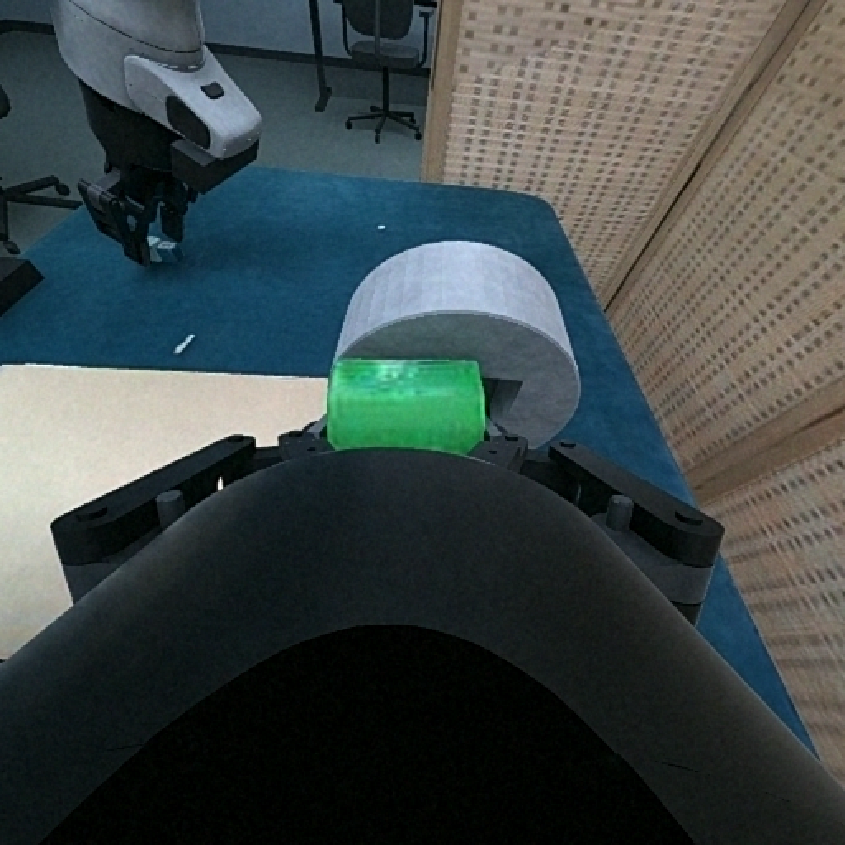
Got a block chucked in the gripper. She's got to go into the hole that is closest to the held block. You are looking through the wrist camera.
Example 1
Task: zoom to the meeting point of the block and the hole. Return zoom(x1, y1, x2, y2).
zoom(180, 220, 550, 590)
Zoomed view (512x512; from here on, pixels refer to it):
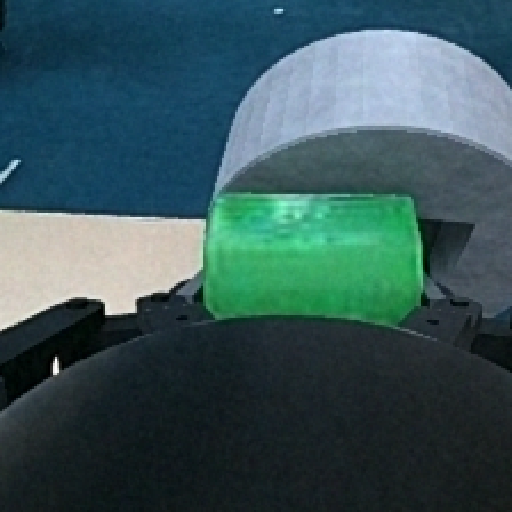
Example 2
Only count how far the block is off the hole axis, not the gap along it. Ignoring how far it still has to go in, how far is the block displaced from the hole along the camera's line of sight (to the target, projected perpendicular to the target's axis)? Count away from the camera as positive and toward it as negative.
-15.5 mm
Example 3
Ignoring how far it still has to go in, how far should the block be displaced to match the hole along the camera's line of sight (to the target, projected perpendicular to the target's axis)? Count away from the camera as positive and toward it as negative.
+15.5 mm
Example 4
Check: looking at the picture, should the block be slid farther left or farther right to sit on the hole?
Farther right
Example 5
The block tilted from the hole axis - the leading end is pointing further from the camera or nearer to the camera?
Further
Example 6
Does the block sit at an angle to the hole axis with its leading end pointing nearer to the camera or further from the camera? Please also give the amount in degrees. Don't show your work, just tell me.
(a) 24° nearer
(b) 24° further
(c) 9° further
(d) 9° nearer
c
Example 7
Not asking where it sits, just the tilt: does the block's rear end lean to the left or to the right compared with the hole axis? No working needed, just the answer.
Right
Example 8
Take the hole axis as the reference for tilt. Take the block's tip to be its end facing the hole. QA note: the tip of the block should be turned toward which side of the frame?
Right
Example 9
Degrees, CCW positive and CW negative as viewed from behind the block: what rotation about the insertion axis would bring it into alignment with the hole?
-3°
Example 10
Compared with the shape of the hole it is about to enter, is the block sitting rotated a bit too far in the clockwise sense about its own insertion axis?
No
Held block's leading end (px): [314, 262]
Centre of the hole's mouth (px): [374, 267]
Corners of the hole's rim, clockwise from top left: [297, 207], [476, 223], [433, 312], [295, 301]
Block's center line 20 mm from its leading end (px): [314, 303]
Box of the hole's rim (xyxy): [295, 207, 476, 312]
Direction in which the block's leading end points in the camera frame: [-0.02, -0.72, 0.70]
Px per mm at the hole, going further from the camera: 1.5
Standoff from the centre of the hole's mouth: 10.4 mm
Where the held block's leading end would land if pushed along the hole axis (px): [316, 240]
